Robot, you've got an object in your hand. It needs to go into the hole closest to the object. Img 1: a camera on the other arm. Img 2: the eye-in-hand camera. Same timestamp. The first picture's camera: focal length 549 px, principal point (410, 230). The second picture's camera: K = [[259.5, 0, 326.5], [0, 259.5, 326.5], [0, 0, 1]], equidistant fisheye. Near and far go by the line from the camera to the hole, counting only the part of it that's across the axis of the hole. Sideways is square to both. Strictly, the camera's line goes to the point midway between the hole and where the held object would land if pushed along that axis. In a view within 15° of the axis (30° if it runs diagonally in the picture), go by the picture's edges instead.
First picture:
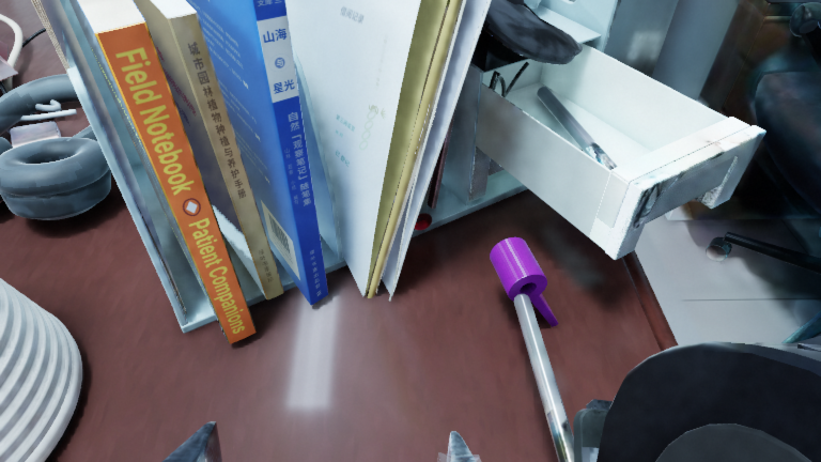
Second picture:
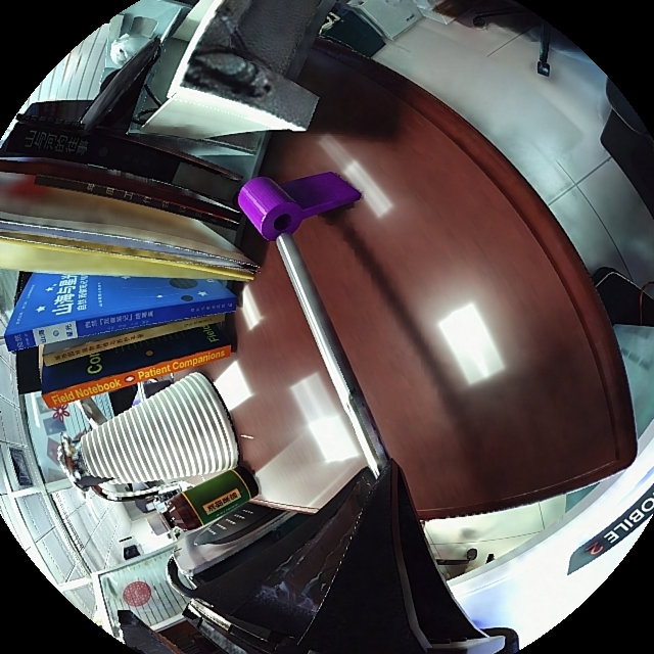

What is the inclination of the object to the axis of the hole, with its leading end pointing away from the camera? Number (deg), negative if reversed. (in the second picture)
0
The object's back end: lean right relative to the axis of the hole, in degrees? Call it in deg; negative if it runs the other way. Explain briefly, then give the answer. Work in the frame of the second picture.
Leading end at (283, 236)
50 mm back along its center line: (316, 314)
If it were straight, that would be at (337, 300)
The difference has a component of 24.9 px left
At about 2.18 px/mm, that's 24.9 / 2.18 = 11.4 mm
Its back end leans asin(11.4 / 50) = 13° that way, so its leading end points right
=> -13
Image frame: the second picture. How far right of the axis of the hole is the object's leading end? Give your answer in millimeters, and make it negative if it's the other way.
-4.6
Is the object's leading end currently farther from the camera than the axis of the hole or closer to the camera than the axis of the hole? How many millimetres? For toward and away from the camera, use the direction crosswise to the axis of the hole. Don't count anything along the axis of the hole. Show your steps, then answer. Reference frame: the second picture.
The second picture: leading end at (283, 236), hole at (282, 222)
The first picture: leading end at (520, 297), hole at (528, 288)
Let g be the gap along the axis, d the offset away from the second picture's camera, and s the offset to the right in the second picture
s ≈ -4.6 mm
In the second picture it looks 6.3 mm out along the axis: 0.72 g + 0.7 d + 0.02 s = 6.3
In the first picture it looks -6.4 mm across the axis (right is positive): -0.84 d + 0.54 s = -6.4
Solving: g = 4.3 mm, d = 4.7 mm
=> 4.7 mm farther
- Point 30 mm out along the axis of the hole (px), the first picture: (548, 326)
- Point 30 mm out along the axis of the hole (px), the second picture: (312, 255)
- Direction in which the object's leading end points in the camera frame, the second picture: [-0.38, -0.88, 0.30]
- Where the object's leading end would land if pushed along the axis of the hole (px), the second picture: (280, 232)
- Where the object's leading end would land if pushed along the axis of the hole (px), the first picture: (518, 292)
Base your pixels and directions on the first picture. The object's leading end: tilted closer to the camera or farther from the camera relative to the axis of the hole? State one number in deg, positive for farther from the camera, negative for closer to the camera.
11
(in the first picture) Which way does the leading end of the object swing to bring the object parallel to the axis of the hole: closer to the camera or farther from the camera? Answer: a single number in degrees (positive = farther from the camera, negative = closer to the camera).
-11
